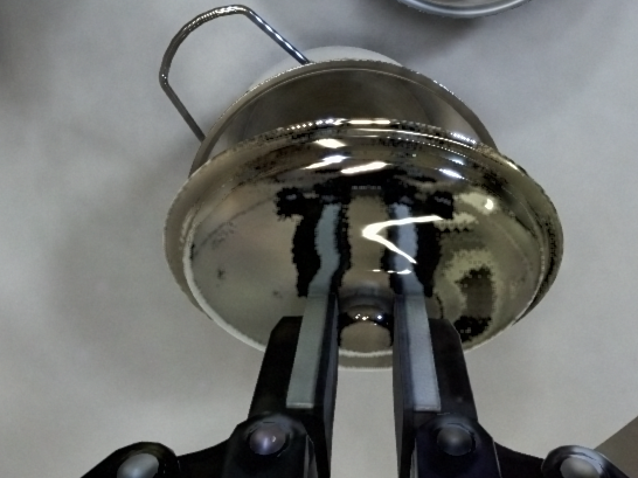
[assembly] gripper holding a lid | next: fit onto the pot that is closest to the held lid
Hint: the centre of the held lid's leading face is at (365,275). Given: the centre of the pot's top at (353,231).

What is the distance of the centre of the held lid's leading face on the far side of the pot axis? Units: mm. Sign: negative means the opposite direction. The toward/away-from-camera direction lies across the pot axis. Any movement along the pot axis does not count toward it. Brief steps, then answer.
Leading end at (365,275), pot at (353,231)
Gap along the axis ≈ 26.7 mm
Pushed straight on, it lands at (357,232)
Its miss has a component of 1.2 px away from the camera
Scale that way ≈ 3.11 px/mm
Offset = 1.2 / 3.11 = 0.4 mm
Final answer: 0.4
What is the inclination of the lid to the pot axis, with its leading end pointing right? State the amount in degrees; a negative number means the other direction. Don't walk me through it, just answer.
10
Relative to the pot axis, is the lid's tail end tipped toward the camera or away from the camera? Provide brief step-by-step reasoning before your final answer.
Leading end at (365,275)
10 mm back along its center line: (365,309)
If it were straight, that would be at (369,296)
The difference has a component of 14.7 px away from the camera
At about 3.6 px/mm, that's 14.7 / 3.6 = 4.1 mm
Its tail end leans asin(4.1 / 10) = 24° that way, so its leading end points toward the camera
Final answer: Away
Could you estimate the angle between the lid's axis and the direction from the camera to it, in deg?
54°
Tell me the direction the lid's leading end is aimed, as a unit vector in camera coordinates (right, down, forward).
[-0.01, -0.80, 0.60]
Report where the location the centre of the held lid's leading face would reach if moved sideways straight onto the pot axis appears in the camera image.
(361,275)
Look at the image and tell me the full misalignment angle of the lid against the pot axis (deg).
26°
